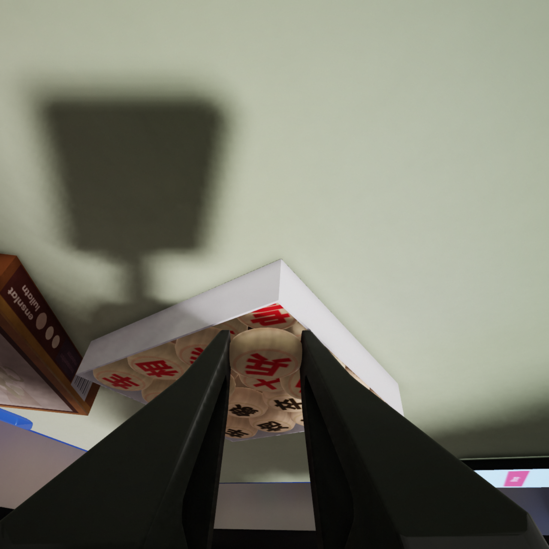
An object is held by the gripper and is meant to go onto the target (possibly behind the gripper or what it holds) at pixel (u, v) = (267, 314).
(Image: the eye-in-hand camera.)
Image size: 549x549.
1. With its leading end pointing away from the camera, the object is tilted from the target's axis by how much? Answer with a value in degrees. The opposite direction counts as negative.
+1

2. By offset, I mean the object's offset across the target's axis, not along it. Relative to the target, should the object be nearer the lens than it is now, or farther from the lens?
Nearer

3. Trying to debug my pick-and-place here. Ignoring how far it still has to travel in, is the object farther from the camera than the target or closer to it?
Farther

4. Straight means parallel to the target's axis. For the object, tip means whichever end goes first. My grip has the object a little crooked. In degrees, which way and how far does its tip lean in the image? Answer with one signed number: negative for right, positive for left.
4°

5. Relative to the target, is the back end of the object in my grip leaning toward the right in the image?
Yes

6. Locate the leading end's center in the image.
[265, 344]

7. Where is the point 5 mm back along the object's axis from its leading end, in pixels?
[265, 357]

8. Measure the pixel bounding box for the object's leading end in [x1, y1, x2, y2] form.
[229, 324, 301, 361]

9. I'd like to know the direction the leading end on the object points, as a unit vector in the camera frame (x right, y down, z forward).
[-0.02, -0.74, 0.67]

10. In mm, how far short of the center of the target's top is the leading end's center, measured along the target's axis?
10 mm

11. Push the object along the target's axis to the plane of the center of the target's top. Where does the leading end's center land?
[267, 321]

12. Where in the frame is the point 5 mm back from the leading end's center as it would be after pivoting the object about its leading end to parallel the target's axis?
[264, 357]
